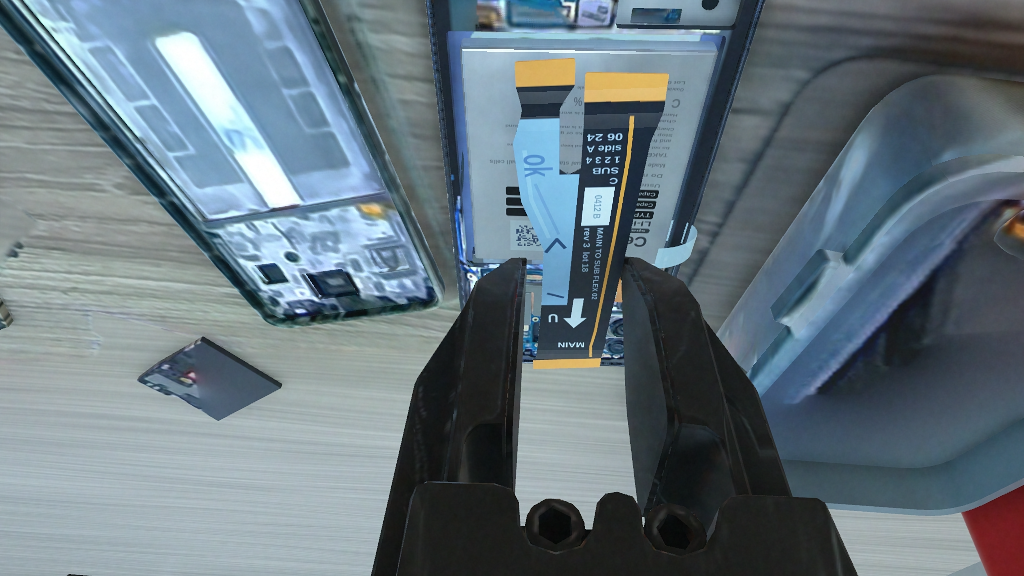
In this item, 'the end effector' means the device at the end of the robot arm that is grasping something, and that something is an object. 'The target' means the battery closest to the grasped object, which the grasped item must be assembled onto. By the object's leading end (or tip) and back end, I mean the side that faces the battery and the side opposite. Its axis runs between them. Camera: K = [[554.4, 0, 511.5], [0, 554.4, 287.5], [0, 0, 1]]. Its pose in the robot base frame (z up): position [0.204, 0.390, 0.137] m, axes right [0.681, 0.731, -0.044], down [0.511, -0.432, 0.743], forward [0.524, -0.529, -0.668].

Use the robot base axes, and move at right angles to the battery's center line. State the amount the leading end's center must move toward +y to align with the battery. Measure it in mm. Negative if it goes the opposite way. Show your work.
Move to the right ≈ -0.1 mm, along [0.58, 0.82, 0.00]
Move further from the camera ≈ 6.6 mm, along [0.82, -0.58, 0.00]
y: -0.1 × 0.82 + 6.6 × -0.58 = -3.9 mm
=> -3.9

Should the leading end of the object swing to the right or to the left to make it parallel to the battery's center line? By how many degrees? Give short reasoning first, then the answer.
Leading end at [581, 258]
10 mm back along its center line: [583, 294]
If it were straight, that would be at [583, 292]
The difference has a component of 0.0 px to the left
At about 4.88 px/mm, that's 0.0 / 4.88 = 0.0 mm
Its back end leans asin(0.0 / 10) = 0° that way
=> 0 degrees

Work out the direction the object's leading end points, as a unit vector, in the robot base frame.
[-0.05, 0.04, -1.00]

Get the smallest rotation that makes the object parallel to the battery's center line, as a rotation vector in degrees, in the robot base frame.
[-2, -3, 0]

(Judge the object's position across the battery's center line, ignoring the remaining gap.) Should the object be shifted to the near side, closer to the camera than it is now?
No

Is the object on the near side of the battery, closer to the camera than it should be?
Yes

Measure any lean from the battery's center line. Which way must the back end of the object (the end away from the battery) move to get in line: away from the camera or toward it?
Toward it

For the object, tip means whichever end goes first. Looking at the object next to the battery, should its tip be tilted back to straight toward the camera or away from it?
Its tip should be tilted back away from the camera.

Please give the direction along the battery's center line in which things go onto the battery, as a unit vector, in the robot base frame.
[0.00, 0.00, -1.00]
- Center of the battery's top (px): [576, 172]
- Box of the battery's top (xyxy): [457, 46, 720, 263]
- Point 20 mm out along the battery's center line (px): [579, 220]
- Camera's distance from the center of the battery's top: 15.7 cm
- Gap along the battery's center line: 40.1 mm
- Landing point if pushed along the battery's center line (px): [575, 152]
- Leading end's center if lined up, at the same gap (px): [582, 279]
